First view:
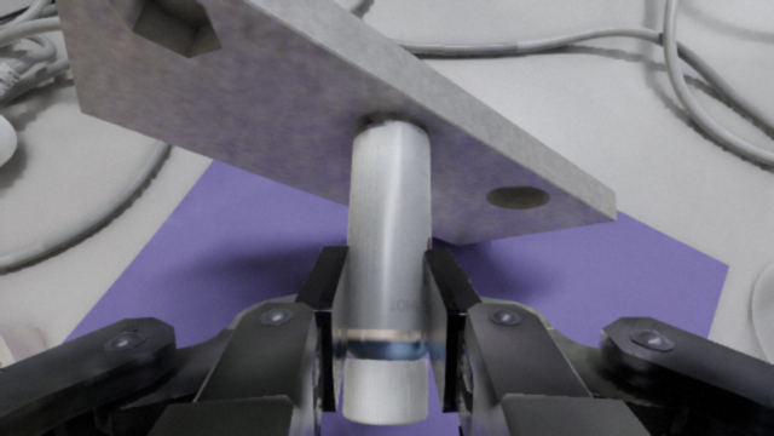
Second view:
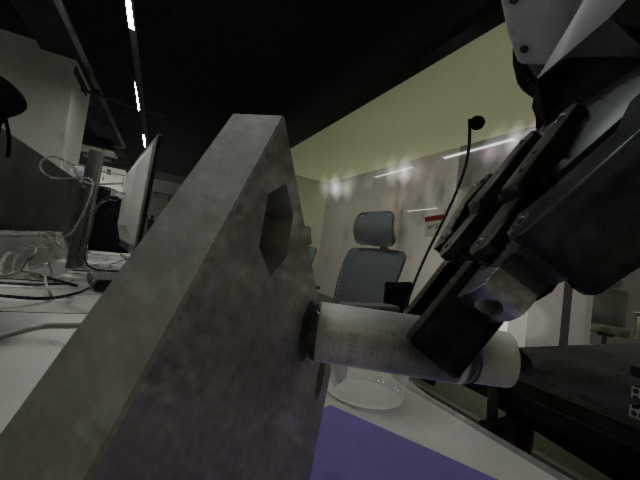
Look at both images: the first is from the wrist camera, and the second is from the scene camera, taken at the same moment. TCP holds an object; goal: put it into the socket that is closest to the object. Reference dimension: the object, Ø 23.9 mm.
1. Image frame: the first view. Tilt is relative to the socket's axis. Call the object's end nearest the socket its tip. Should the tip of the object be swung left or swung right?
It should be swung right.
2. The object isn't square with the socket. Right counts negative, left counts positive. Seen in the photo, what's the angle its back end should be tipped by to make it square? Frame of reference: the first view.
7°
